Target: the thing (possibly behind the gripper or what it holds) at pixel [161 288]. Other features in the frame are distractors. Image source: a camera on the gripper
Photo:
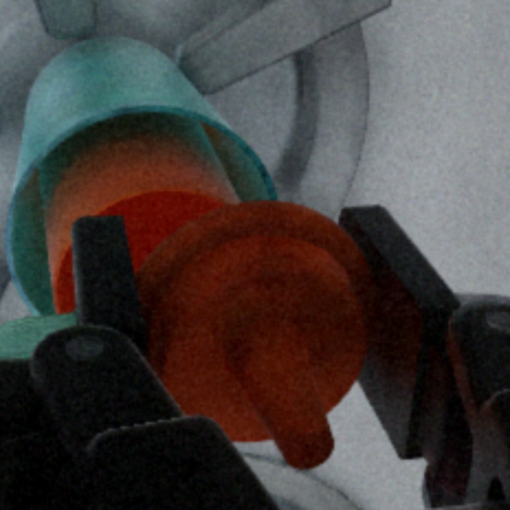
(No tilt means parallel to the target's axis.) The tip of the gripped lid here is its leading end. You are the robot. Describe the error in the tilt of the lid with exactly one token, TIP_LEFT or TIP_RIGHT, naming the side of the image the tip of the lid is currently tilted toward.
TIP_LEFT
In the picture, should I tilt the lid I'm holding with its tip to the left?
No
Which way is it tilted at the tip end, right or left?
left
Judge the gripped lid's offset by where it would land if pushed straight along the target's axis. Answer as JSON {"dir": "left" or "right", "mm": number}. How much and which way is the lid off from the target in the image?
{"dir": "right", "mm": 10.8}
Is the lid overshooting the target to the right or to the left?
right
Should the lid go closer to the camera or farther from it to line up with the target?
Farther
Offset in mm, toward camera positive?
6.1 mm
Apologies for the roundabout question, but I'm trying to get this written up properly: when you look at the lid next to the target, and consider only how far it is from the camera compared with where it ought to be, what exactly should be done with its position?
Move it farther from the camera
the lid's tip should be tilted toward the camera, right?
no
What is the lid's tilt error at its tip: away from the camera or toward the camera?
The tip is off by 5° toward the camera.
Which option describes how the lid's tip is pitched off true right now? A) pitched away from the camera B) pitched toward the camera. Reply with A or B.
B
